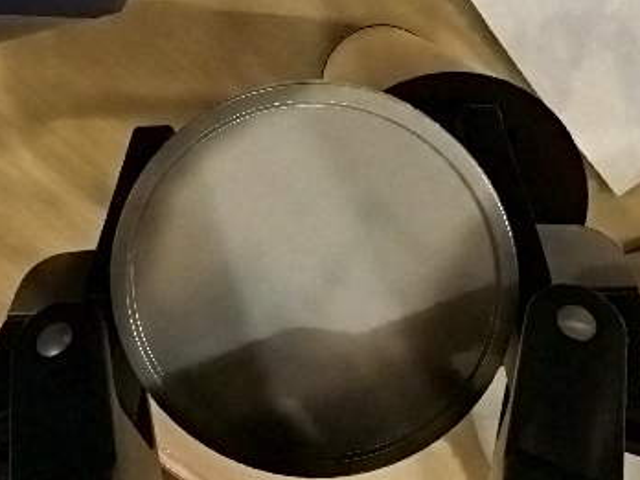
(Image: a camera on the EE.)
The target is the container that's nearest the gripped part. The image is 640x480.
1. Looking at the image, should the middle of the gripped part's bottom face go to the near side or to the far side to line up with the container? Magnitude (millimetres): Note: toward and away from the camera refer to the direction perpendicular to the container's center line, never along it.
8.5 mm to the far side
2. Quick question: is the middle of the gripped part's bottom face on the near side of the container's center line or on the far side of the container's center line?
near side
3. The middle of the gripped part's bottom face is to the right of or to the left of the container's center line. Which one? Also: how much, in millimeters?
25.1 mm left
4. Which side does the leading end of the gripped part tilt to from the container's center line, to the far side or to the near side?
far side
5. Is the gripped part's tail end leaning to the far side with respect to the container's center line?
no
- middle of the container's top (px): [450, 207]
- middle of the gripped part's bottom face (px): [313, 268]
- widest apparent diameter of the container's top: 278 px
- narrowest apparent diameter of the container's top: 259 px
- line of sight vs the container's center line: 22.8°
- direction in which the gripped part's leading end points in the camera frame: [0.04, -0.10, 0.99]
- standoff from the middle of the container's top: 31.2 mm
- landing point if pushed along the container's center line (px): [317, 198]
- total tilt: 4.4°
